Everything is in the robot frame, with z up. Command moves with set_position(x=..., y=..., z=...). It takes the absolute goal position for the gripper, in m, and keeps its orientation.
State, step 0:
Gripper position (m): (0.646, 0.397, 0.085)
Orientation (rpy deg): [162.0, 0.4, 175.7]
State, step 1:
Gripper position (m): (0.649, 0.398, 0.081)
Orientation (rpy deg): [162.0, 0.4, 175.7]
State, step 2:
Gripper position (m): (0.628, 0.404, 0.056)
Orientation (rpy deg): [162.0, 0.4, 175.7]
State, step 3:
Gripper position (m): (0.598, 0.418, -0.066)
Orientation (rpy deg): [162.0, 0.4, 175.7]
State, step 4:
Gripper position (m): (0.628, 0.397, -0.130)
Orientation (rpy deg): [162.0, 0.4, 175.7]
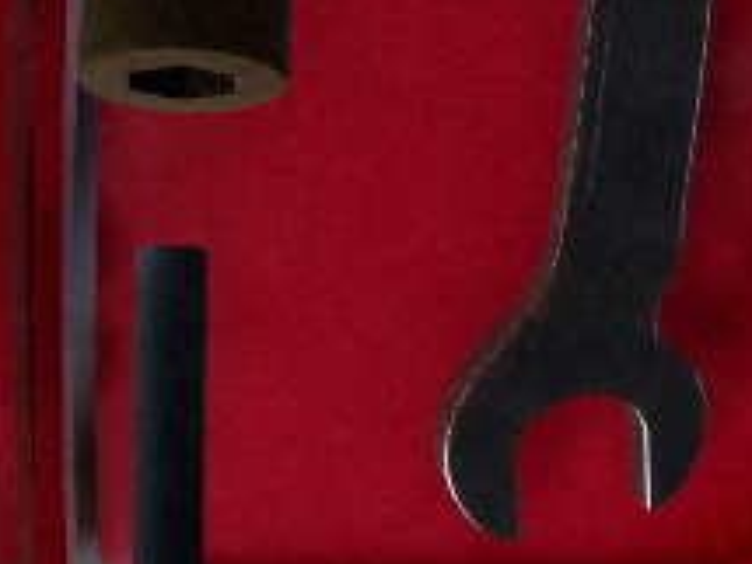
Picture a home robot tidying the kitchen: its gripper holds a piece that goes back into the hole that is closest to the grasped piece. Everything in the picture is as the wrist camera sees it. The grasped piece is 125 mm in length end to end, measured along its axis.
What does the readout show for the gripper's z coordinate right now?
-0.130 m
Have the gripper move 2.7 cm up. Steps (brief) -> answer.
Now at (0.628, 0.397, -0.130)
Move by (0.000, 0.000, 0.027)
x: 0.628 + 0.000 = 0.628
y: 0.397 + 0.000 = 0.397
z: -0.130 + 0.027 = -0.103
Answer: set_position(x=0.628, y=0.397, z=-0.103)
